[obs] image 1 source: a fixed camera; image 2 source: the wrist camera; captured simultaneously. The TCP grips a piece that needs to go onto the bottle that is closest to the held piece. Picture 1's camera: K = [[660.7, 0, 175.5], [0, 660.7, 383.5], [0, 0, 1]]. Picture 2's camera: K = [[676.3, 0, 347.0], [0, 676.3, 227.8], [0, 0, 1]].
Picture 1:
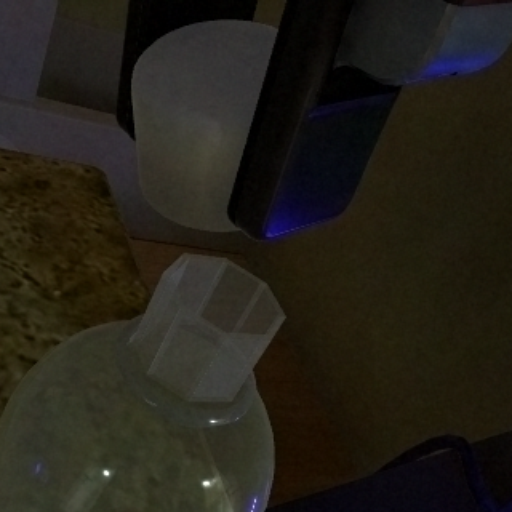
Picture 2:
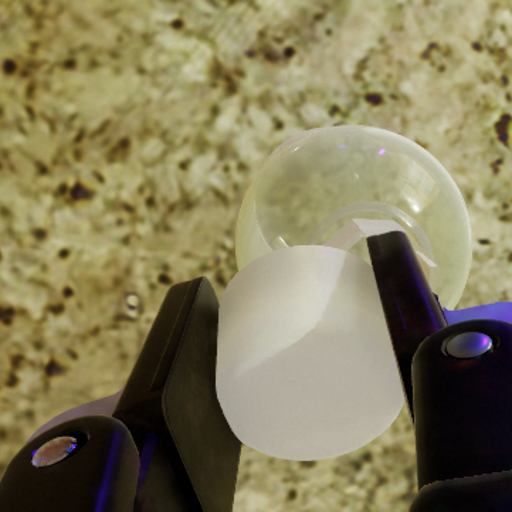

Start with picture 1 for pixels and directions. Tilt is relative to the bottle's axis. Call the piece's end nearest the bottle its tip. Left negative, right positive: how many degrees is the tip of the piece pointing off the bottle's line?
19°
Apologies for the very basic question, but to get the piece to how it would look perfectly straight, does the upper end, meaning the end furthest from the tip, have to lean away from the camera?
Yes
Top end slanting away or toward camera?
toward
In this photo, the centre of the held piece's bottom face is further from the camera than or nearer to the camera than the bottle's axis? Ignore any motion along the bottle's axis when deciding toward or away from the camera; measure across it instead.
Further
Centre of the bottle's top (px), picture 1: [226, 295]
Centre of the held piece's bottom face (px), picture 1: [222, 174]
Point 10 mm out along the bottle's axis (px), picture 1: [252, 248]
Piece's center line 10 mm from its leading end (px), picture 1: [223, 120]
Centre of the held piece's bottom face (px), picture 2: [305, 313]
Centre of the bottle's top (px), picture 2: [380, 287]
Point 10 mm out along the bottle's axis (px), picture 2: [388, 300]
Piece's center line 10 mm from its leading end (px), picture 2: [309, 358]
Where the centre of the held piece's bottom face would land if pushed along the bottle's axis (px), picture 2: [303, 293]
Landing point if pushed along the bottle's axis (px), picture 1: [190, 241]
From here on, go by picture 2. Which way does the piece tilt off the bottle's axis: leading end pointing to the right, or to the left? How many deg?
Left, 1°
